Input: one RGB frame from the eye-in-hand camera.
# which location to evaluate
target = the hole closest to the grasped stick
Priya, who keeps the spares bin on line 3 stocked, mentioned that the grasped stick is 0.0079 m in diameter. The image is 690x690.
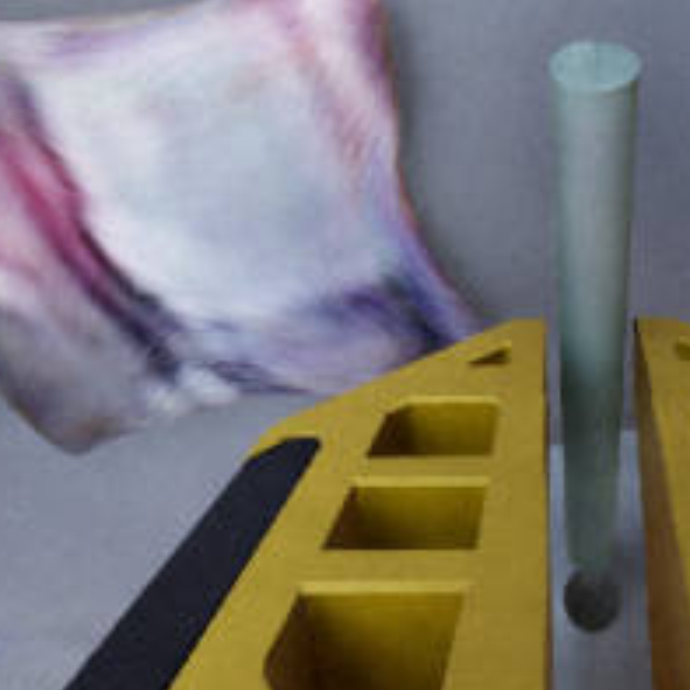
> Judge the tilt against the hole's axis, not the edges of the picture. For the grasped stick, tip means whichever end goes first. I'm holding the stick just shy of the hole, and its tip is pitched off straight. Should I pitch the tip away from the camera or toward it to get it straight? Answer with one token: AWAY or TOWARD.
TOWARD
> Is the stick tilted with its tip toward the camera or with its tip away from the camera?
It's tilted 4° with its tip away from the camera.
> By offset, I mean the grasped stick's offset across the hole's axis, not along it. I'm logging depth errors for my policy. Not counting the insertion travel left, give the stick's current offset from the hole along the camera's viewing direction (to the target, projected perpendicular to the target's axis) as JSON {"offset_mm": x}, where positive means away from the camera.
{"offset_mm": 4}
